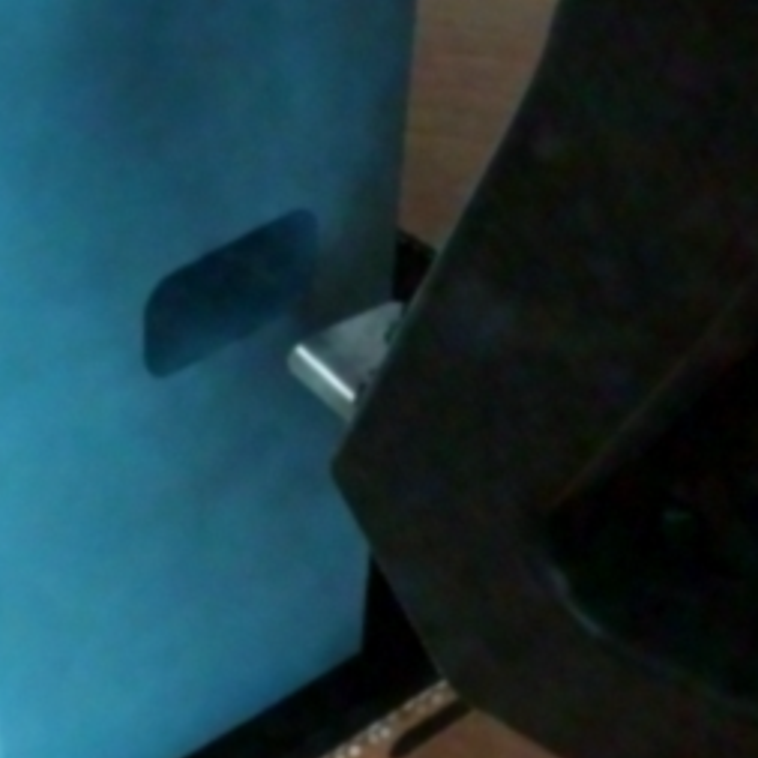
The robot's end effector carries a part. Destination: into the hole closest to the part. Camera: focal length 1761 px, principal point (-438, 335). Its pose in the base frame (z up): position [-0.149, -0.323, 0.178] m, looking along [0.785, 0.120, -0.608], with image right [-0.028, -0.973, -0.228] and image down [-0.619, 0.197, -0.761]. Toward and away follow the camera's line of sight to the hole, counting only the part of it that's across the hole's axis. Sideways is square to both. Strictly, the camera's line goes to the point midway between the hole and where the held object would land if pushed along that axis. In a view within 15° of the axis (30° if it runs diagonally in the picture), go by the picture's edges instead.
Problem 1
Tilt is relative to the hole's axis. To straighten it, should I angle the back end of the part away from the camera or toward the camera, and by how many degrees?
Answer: Toward the camera, 9.6 degrees
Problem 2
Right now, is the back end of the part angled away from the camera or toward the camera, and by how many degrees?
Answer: Away from the camera, 9.6 degrees
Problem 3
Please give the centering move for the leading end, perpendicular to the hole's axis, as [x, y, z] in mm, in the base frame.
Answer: [-0.1, 0.3, -2.0]
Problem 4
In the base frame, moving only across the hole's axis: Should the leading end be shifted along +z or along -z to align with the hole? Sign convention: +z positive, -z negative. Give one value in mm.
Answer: -2.0
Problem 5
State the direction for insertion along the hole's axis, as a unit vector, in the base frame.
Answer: [0.91, 0.41, 0.00]
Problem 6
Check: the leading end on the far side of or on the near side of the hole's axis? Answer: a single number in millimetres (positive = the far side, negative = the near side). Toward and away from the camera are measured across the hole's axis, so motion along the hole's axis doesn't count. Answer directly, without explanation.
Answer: -1.3
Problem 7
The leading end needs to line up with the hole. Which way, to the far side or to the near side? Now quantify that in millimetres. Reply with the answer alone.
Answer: far side, 1.3 mm
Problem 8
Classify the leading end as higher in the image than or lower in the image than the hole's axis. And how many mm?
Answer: higher, 1.5 mm
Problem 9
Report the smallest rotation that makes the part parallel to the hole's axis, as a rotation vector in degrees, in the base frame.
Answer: [-5, 11, 0]
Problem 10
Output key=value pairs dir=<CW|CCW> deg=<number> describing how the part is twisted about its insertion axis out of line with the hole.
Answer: dir=CW deg=10.0
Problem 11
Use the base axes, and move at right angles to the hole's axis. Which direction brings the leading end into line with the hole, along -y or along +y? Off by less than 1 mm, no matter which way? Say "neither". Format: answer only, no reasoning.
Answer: neither
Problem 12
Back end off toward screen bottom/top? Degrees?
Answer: Toward screen bottom, 7.4°
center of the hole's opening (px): (231, 293)
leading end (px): (342, 332)
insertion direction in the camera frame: [-0.42, -0.49, 0.77]
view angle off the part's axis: 67.7°
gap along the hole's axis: 8.0 mm
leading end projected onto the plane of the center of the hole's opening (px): (235, 264)
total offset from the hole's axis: 2.0 mm
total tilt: 12.1°
